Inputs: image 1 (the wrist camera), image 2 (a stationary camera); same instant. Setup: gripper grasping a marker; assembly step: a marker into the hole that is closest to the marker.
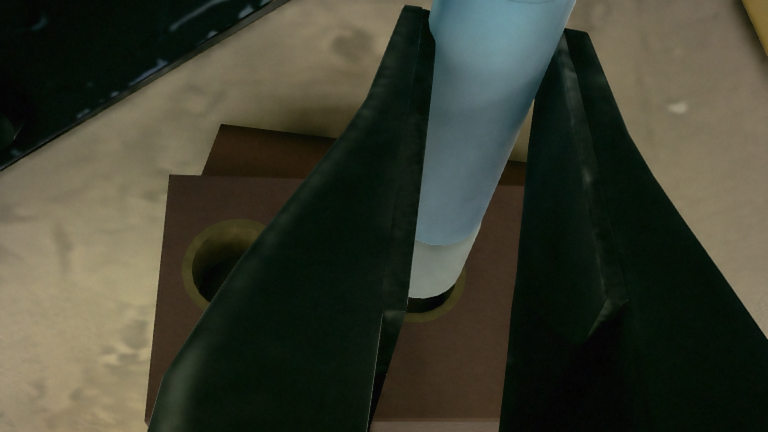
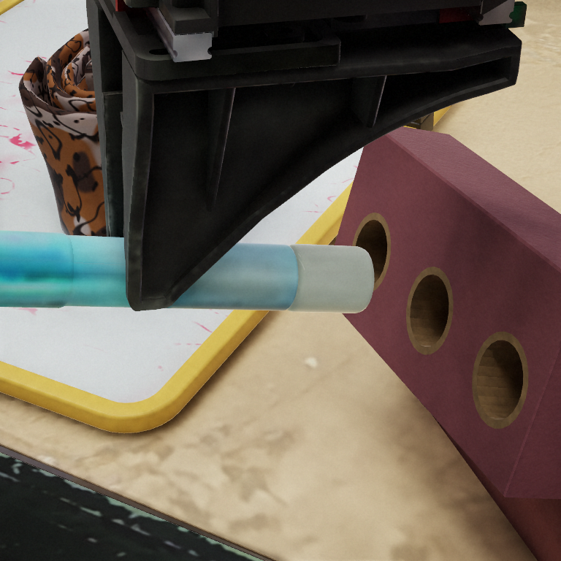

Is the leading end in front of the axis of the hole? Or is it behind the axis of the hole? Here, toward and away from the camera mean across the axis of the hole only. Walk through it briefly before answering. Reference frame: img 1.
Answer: Img 1: leading end at (416,261), hole at (413,271)
Img 2: leading end at (361,280), hole at (429,310)
Let g be the gap along the axis, d the offset away from img 1's camera, and s the offset to the right in img 1
s ≈ -0.1 mm
In img 1 it looks 2.5 mm out along the axis: 0.4 g + 0.92 d = 2.5
In img 2 it looks 21.3 mm out along the axis: 0.85 g + 0.36 d + 0.38 s = 21.3
Solving: g = 29.4 mm, d = -10.0 mm
Answer: In front
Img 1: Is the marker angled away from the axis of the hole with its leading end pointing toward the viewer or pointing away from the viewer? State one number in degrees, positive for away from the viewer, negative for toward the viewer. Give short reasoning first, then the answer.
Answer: Leading end at (416,261)
50 mm back along its center line: (458,132)
If it were straight, that would be at (456,151)
The difference has a component of 18.7 px away from the viewer
At about 4.73 px/mm, that's 18.7 / 4.73 = 4.0 mm
Its tail end leans asin(4.0 / 50) = 5° that way, so its leading end points toward the viewer
Answer: -5
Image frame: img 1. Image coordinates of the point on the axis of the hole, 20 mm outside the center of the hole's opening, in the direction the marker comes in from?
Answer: (424,240)
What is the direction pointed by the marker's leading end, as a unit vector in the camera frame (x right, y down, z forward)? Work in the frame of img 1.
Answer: [-0.12, 0.51, 0.85]
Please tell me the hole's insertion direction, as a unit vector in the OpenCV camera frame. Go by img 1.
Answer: [-0.11, 0.44, 0.89]
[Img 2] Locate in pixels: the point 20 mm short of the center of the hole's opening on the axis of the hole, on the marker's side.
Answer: (374,305)
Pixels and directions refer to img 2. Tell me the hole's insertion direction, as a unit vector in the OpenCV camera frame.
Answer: [0.90, 0.10, 0.42]
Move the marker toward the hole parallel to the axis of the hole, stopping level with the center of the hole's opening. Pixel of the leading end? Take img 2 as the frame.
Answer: (443,288)
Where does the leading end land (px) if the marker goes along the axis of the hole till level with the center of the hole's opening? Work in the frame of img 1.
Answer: (400,305)
